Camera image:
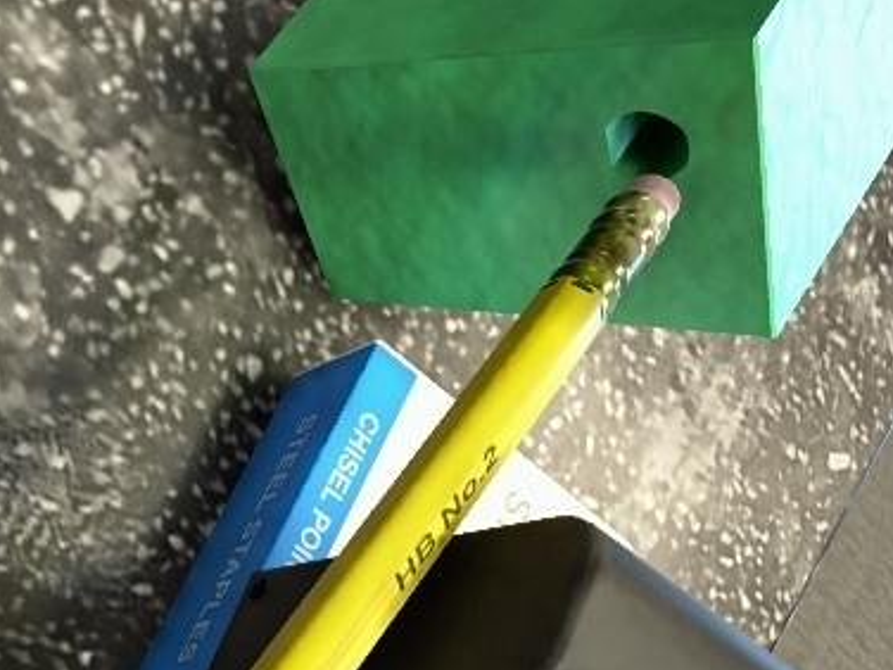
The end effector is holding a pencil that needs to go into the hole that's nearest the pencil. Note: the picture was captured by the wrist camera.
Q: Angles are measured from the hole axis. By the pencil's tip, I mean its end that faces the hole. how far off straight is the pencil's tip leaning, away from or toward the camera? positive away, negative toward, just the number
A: +5°
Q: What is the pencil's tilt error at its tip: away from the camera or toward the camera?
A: The tip is off by 5° away from the camera.
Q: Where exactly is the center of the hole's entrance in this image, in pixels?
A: [644, 148]
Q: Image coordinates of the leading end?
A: [653, 195]
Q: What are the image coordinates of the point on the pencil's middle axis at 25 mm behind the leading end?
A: [550, 334]
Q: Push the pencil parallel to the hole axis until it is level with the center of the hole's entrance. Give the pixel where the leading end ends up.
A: [674, 165]
